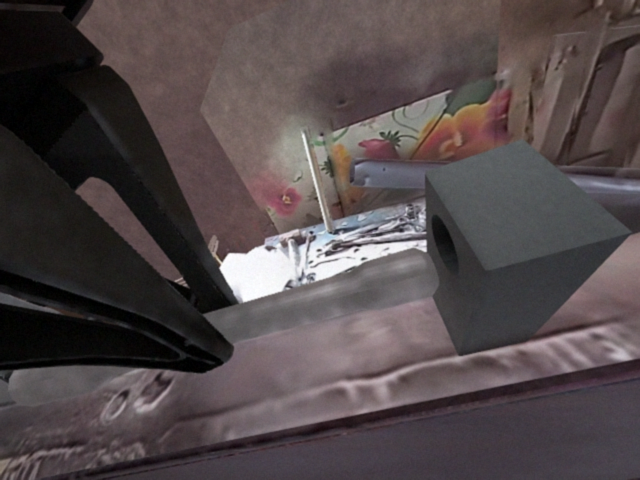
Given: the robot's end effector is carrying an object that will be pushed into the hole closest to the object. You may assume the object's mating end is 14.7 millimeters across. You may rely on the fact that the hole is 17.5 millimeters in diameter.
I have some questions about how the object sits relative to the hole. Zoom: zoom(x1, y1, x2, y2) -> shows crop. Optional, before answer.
zoom(270, 160, 550, 440)
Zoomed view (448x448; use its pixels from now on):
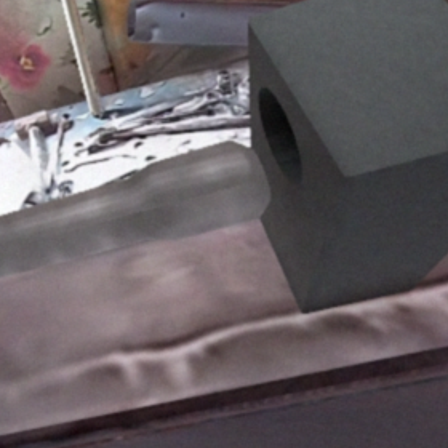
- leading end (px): [259, 174]
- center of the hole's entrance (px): [278, 135]
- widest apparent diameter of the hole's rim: 103 px
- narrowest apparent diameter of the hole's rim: 27 px
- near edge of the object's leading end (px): [267, 173]
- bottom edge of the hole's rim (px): [296, 185]
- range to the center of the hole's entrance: 8.1 cm
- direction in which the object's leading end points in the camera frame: [0.94, -0.30, -0.17]
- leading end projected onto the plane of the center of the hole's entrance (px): [284, 167]
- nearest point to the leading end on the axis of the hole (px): [252, 143]
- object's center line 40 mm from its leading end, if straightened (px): [53, 231]
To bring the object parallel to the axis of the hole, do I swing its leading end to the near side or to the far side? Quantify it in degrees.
0°
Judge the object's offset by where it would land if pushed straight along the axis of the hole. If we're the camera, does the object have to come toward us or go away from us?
toward us
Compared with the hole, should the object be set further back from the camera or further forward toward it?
Further forward
